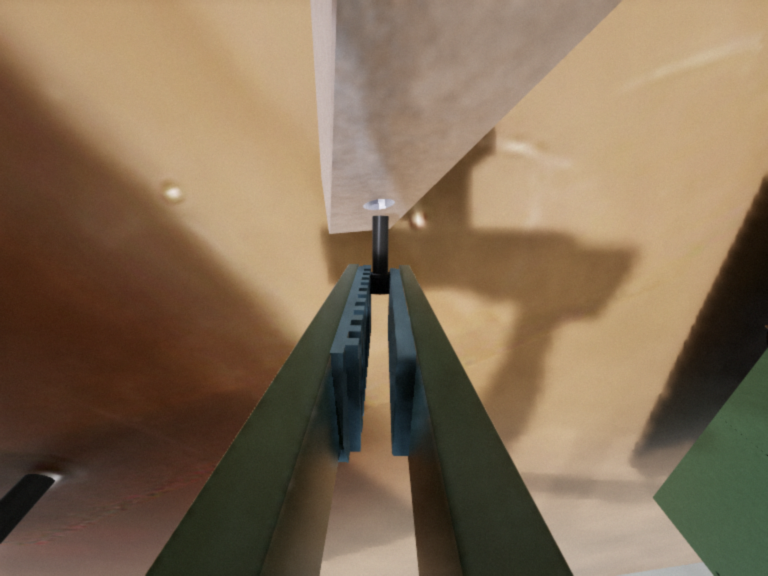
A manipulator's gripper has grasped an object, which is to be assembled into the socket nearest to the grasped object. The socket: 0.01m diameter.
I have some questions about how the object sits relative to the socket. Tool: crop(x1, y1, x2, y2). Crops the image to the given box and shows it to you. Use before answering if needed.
crop(300, 160, 460, 320)
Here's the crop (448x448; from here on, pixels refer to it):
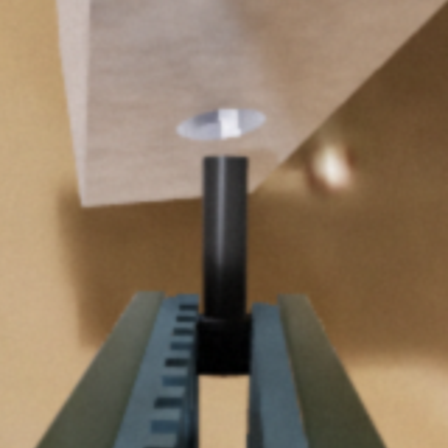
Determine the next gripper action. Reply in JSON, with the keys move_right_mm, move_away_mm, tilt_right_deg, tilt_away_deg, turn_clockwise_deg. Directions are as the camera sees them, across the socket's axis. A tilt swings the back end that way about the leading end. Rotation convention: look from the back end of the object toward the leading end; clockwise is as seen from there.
{"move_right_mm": 0.1, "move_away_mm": 2.6, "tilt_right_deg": 8, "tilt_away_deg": -8, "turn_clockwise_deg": 0}
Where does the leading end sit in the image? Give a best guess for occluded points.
(225, 158)
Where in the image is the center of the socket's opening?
(221, 125)
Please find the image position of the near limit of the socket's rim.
(219, 110)
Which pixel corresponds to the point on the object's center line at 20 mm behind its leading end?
(224, 343)
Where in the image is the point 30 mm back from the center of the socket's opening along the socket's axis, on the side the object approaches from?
(257, 393)
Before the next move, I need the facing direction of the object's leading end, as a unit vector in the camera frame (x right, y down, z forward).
[0.00, -0.99, -0.16]
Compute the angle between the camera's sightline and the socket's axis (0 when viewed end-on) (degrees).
73 degrees
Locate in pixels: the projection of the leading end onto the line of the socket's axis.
(226, 164)
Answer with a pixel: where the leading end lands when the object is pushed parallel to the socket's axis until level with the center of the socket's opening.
(219, 117)
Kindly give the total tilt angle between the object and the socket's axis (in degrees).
11 degrees
